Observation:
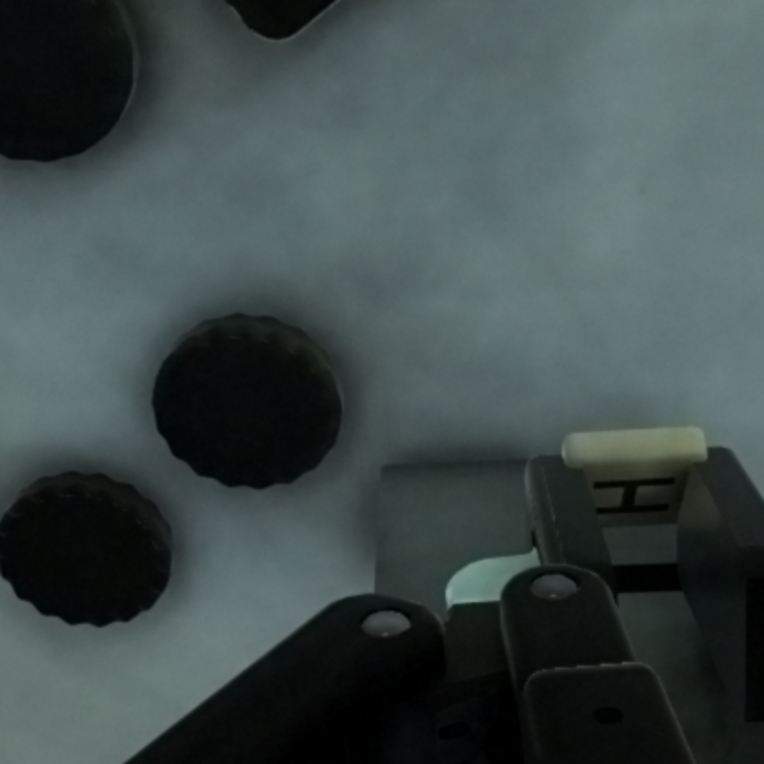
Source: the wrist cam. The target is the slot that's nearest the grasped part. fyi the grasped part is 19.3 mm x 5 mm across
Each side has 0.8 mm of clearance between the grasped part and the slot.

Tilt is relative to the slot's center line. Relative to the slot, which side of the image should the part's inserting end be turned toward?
Right
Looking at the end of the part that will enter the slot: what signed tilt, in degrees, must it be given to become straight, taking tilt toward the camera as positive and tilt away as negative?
23.6°
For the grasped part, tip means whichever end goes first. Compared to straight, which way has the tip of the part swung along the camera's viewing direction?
Away from the camera
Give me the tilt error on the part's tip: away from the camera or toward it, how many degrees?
Away from the camera, 23.6°
